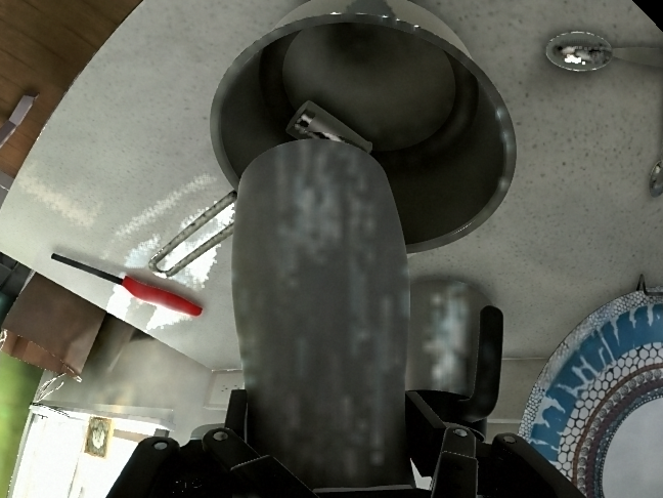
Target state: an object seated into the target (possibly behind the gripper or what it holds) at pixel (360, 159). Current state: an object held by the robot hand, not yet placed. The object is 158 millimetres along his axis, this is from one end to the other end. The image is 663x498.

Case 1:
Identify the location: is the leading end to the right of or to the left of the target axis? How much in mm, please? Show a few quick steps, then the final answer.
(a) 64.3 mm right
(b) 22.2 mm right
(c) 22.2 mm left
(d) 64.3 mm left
Leading end at (313, 187), target at (360, 159)
Gap along the axis ≈ 20.1 mm
Pushed straight in, it lands at (318, 165)
Its miss has a component of 40.0 px left
Scale that way ≈ 1.8 px/mm
Offset = 40.0 / 1.8 = 22.2 mm
Answer: c
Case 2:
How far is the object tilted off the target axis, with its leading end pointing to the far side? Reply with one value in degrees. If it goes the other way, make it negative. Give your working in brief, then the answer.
If it were straight, the object would be seen about 42° from end-on
It's seen about 50° from end-on
Its back end leans 50 - 42 = 8° to the far side, so its leading end points to the near side
Answer: -8
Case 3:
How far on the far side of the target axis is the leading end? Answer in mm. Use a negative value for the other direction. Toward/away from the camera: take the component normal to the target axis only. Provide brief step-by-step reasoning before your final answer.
Leading end at (313, 187), target at (360, 159)
Gap along the axis ≈ 20.1 mm
Pushed straight in, it lands at (318, 165)
Its miss has a component of 15.0 px to the far side
Scale that way ≈ 1.33 px/mm
Offset = 15.0 / 1.33 = 11.3 mm
Answer: 11.3
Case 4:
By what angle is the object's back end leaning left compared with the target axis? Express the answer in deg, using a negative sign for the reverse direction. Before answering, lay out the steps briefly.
Leading end at (313, 187)
50 mm back along its center line: (319, 266)
If it were straight, that would be at (296, 257)
The difference has a component of 24.3 px right
At about 2.11 px/mm, that's 24.3 / 2.11 = 11.5 mm
Its back end leans asin(11.5 / 50) = 13° that way, so its leading end points left
Answer: -13
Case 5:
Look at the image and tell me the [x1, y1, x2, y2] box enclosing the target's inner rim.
[217, 22, 508, 251]
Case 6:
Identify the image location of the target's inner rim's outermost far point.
(338, 246)
